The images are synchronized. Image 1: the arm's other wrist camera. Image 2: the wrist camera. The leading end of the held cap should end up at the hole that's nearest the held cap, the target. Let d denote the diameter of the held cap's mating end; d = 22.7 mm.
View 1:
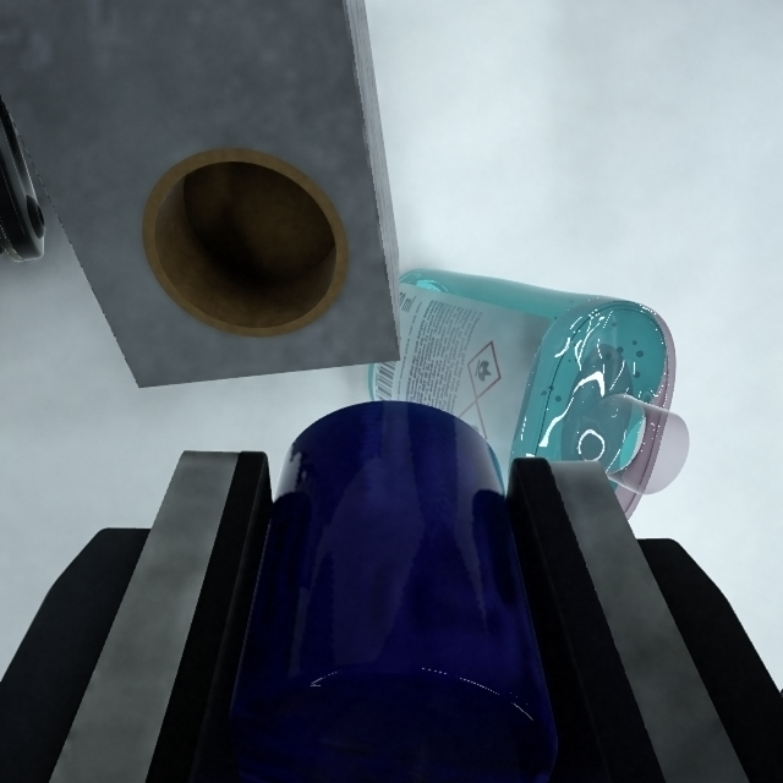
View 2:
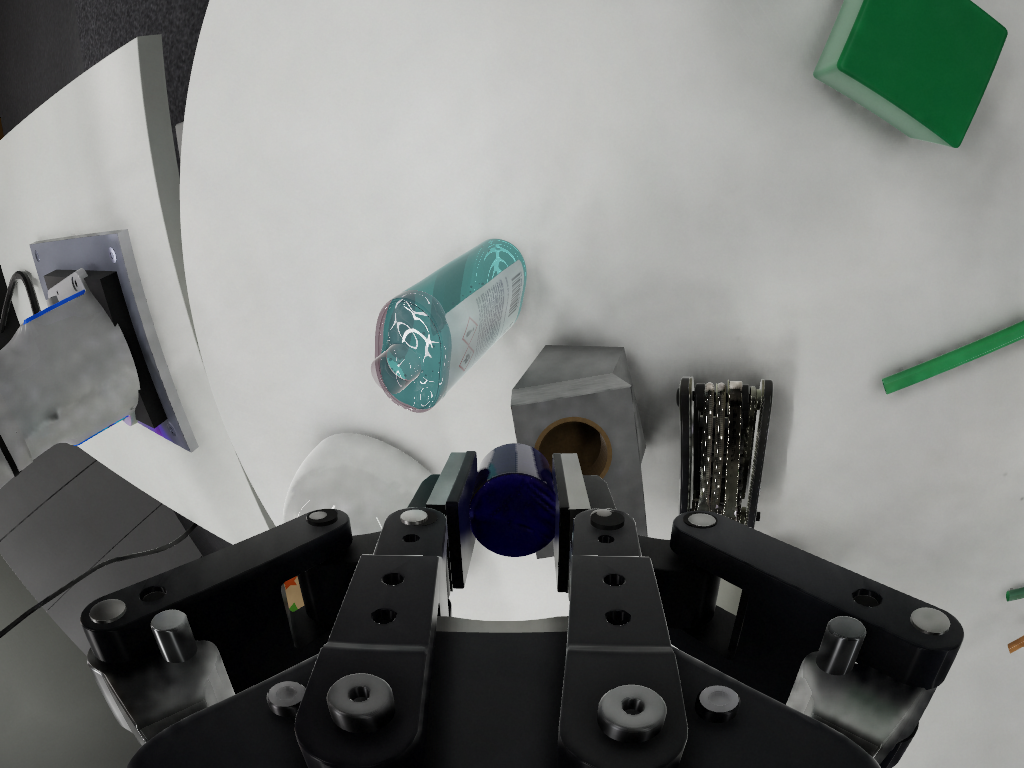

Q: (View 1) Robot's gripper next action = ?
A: Tilt the held cap's back end 2.3 degrees away from the camera, pivoting on its leading end. Shift the held cap 21.9 mm left. Then push it straight in.
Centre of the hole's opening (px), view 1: (246, 251)
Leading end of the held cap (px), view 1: (390, 487)
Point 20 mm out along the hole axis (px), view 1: (216, 325)
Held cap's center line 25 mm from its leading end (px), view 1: (386, 742)
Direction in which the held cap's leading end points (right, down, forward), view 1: [0.01, -0.58, 0.81]
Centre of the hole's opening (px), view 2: (572, 455)
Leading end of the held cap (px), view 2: (514, 478)
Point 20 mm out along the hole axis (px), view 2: (578, 471)
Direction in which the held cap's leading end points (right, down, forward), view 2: [0.01, -0.18, 0.98]
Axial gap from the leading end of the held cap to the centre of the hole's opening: 41.6 mm
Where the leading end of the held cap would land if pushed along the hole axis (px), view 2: (515, 443)
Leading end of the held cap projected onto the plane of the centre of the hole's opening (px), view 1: (391, 285)
